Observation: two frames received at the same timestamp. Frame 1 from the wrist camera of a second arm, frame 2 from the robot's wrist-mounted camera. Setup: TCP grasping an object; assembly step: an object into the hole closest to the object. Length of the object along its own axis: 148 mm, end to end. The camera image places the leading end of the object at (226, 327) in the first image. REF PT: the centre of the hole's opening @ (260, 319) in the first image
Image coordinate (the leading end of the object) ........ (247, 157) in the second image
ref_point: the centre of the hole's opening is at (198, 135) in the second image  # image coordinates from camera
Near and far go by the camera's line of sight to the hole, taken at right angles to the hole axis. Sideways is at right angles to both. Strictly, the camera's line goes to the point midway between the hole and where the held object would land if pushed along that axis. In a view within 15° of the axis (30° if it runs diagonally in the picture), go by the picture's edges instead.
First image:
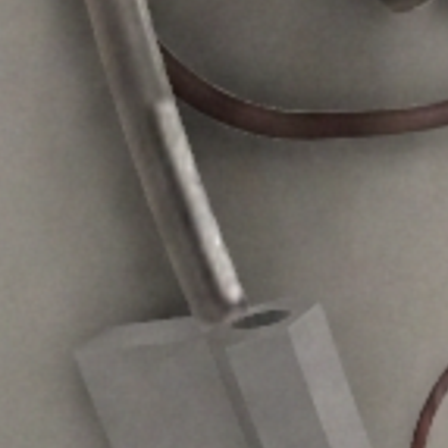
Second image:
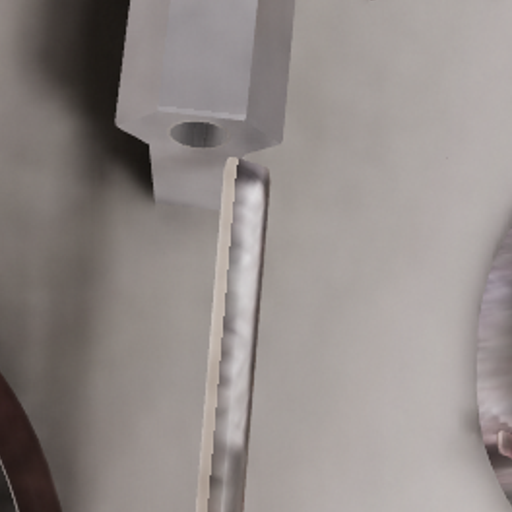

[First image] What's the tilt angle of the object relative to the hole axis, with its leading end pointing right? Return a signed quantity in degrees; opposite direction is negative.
4.1
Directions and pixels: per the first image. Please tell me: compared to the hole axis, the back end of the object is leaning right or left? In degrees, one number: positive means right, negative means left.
-4.1
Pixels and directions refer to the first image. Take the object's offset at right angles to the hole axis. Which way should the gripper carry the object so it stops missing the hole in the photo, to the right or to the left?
It should carry it to the right.
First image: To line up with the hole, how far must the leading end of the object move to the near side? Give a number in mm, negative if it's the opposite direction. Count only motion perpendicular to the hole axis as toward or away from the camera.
-3
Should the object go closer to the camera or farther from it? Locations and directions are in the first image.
Farther
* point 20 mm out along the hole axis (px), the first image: (221, 194)
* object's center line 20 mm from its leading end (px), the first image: (177, 201)
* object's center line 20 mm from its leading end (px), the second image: (233, 323)
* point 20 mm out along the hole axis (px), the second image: (181, 300)
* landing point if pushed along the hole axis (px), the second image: (248, 144)
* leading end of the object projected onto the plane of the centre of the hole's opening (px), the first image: (230, 337)
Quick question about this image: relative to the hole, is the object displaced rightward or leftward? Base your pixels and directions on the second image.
It's displaced rightward.
